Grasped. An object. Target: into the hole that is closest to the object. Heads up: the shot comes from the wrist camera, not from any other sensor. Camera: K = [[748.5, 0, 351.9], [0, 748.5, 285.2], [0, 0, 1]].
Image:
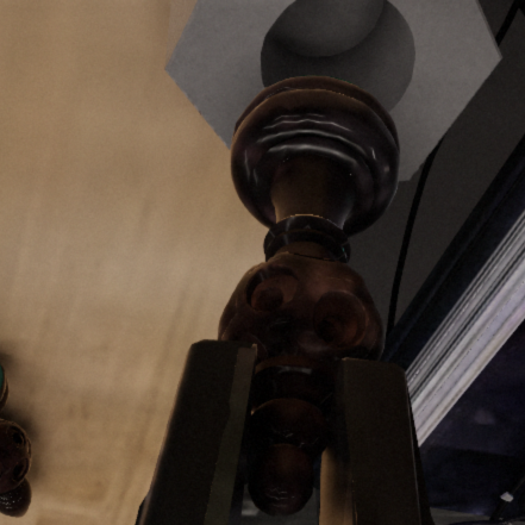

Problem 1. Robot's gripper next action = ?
Swing the object's rear end 8.8° to the right, pivoting on its leading end. Shift the object 7.3 mm to the right and 2.1 mm further from the camera. Then guide it straight in.
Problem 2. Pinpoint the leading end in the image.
(317, 147)
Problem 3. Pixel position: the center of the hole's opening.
(338, 64)
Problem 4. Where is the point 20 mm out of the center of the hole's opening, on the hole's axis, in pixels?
(352, 115)
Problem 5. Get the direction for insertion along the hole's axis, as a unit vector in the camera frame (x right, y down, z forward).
[-0.14, -0.68, 0.72]
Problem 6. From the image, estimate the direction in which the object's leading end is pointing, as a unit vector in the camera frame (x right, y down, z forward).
[0.02, -0.68, 0.73]
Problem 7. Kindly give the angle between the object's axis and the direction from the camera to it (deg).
32.7°
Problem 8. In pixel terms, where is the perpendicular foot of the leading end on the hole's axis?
(360, 148)
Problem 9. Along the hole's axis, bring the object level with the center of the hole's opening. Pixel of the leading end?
(301, 63)
